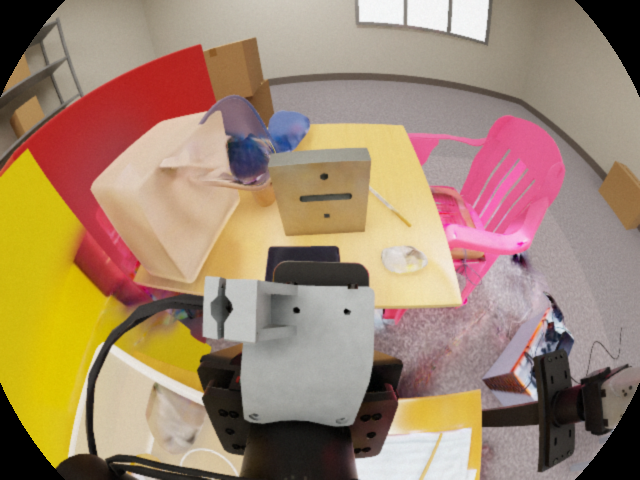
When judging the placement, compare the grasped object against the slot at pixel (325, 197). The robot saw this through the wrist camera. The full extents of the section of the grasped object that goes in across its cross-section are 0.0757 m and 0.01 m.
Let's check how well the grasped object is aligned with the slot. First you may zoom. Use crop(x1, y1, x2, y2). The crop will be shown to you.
crop(240, 130, 380, 270)
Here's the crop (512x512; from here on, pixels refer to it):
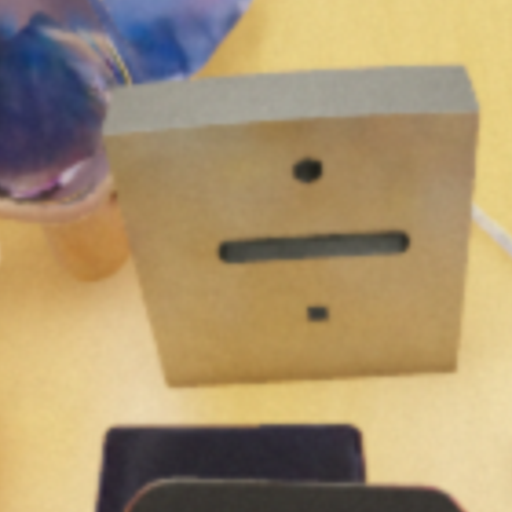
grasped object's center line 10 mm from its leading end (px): (232, 457)
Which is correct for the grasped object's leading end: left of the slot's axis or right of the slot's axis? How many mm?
27 mm left
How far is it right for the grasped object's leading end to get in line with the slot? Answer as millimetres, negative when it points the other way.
27
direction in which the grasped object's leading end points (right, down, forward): [-0.03, -0.77, 0.63]
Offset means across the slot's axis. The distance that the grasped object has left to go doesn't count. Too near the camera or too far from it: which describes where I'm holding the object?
Too near the camera.
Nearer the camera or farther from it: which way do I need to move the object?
Farther from it.
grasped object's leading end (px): (232, 429)
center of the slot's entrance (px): (313, 247)
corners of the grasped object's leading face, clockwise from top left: (106, 421), (359, 420), (356, 436), (110, 438)
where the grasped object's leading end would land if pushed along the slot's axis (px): (243, 189)
